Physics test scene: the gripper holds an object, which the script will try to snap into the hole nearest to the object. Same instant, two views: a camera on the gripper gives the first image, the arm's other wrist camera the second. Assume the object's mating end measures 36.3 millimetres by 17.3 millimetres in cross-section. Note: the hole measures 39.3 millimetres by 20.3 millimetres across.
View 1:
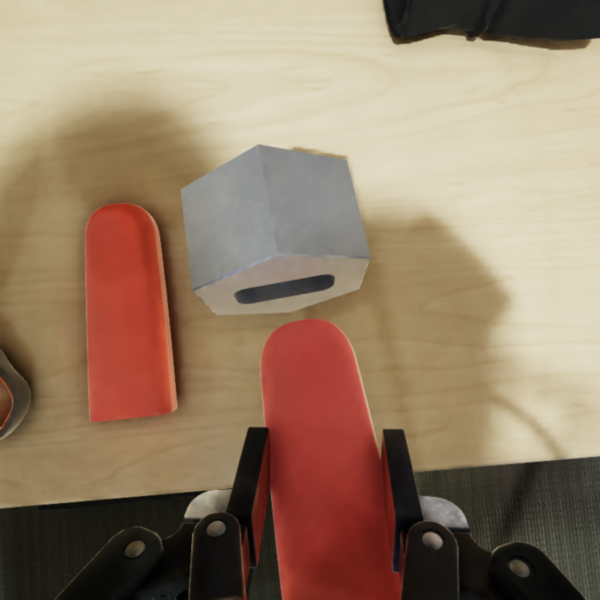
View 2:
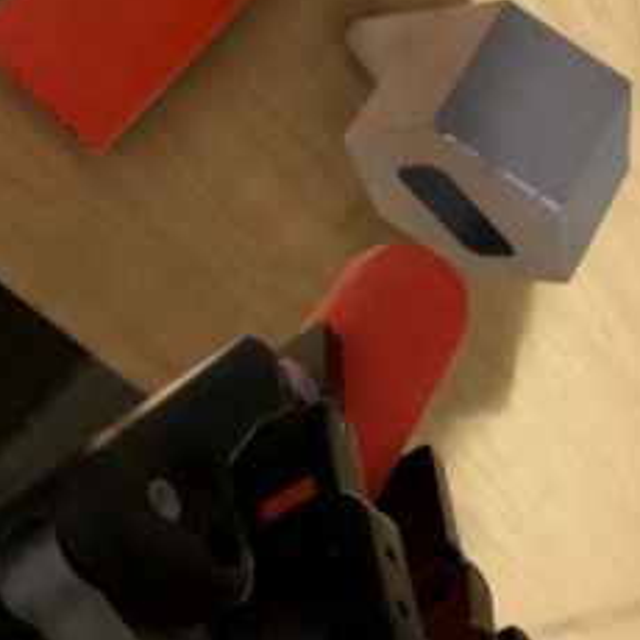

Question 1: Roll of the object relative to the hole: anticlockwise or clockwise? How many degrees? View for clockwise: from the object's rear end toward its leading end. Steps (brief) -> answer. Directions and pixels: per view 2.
Across its leading end, its midline runs from (409, 238) to (458, 282)
Matched to the hole, that would run from (412, 238) to (454, 282)
So it's rolled about 10° anticlockwise
Final answer: 10° anticlockwise

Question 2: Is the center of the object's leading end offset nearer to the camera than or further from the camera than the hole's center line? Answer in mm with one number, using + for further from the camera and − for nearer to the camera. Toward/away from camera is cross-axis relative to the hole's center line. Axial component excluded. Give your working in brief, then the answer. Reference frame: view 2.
View 2: leading end at (434, 260), hole at (456, 213)
View 1: leading end at (301, 322), hole at (285, 289)
Let g be the gap along the axis, d the offset away from view 2's camera, and s the offset to the right in view 2
s ≈ 1.4 mm
In view 2 it looks 14.1 mm out along the axis: 0.91 g + 0.42 d = 14.1
In view 1 it looks 4.0 mm across the axis (right is positive): 0.57 d + 0.82 s = 4.0
Solving: g = 13.2 mm, d = 5.0 mm
Final answer: 5.0

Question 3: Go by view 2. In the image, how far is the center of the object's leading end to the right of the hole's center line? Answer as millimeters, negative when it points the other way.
1.4

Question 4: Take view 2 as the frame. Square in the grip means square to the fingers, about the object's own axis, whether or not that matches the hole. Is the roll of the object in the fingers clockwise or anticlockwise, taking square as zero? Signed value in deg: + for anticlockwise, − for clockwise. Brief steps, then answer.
Across its leading end, its midline runs from (409, 238) to (458, 282)
Square in the fingers, that would run from (411, 238) to (455, 282)
So it's rolled about 7° anticlockwise
Final answer: 7

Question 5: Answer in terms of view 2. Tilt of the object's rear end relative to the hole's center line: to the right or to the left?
Left

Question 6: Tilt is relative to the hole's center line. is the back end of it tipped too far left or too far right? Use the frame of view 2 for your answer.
left

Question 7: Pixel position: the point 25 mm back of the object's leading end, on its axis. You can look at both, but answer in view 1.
(312, 386)

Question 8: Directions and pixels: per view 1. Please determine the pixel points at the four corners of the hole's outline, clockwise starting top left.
(231, 291), (335, 272), (333, 288), (240, 305)

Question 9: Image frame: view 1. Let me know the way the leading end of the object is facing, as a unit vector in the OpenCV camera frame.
[-0.16, -0.95, 0.25]

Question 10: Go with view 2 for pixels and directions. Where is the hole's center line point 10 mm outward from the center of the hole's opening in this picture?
(439, 242)

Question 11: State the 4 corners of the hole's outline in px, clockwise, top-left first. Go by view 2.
(388, 168), (437, 162), (522, 257), (472, 255)

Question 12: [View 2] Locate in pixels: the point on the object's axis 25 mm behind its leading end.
(386, 335)

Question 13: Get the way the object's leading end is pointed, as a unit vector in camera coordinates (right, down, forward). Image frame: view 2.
[0.52, -0.82, 0.25]

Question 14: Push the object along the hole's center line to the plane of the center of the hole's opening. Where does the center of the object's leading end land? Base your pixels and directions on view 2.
(456, 222)

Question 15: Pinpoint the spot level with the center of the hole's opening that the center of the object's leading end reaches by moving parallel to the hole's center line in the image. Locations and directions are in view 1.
(295, 290)

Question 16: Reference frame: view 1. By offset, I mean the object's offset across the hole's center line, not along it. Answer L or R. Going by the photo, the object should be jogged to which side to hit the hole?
L

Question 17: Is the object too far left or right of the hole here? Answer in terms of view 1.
right

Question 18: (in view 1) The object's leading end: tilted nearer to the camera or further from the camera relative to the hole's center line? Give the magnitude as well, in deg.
1° nearer

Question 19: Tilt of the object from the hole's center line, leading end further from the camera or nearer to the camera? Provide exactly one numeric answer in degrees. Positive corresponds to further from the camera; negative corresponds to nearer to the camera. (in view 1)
-1
